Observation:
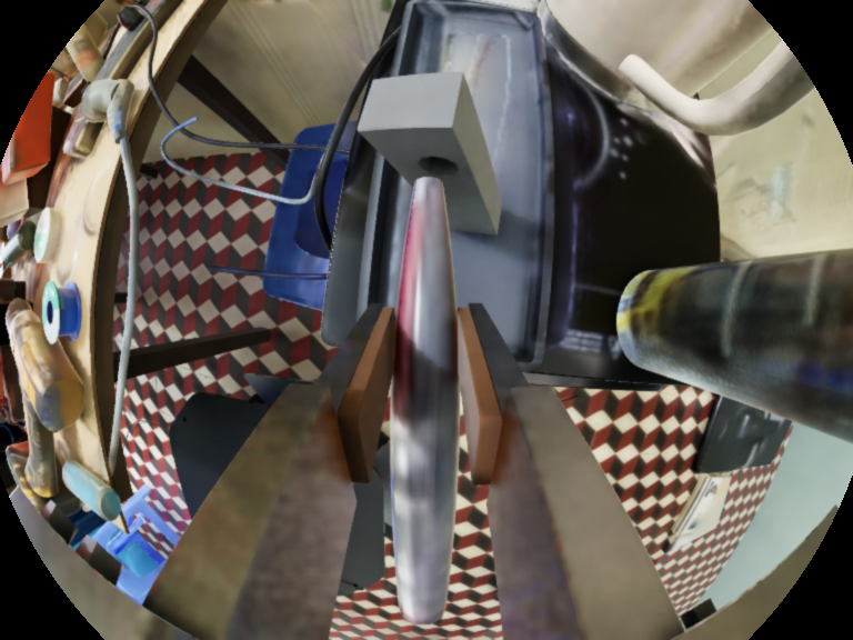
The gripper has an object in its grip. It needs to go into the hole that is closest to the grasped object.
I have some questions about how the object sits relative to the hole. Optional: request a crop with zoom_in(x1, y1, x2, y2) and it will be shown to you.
zoom_in(300, 110, 530, 340)
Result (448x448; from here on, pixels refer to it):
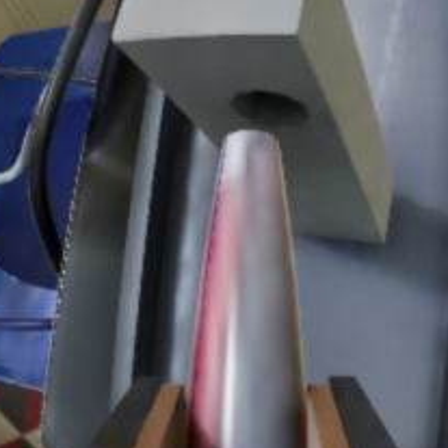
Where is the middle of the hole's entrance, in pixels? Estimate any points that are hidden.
(269, 109)
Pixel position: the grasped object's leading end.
(250, 141)
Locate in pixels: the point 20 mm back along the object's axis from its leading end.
(248, 275)
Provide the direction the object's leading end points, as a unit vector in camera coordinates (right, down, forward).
[0.01, -1.00, -0.02]
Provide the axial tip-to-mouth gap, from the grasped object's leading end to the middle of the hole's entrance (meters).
0.0069 m
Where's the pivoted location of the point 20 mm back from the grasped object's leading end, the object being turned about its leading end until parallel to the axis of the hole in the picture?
(224, 274)
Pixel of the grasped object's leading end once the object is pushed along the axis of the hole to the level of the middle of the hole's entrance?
(259, 100)
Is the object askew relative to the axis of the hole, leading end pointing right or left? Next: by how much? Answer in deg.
left, 9.4°
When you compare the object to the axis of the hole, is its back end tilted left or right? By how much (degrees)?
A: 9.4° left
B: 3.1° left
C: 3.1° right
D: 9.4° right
D
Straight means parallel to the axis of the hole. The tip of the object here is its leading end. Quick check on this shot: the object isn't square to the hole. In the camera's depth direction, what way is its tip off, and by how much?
Away from the camera, 3.1°
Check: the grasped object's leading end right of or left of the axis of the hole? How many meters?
left, 0.0018 m
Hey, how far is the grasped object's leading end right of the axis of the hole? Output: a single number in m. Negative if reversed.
-0.0018
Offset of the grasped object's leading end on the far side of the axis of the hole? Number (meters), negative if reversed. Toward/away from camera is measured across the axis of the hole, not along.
-0.0027
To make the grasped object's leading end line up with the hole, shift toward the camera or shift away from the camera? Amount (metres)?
away, 0.0027 m
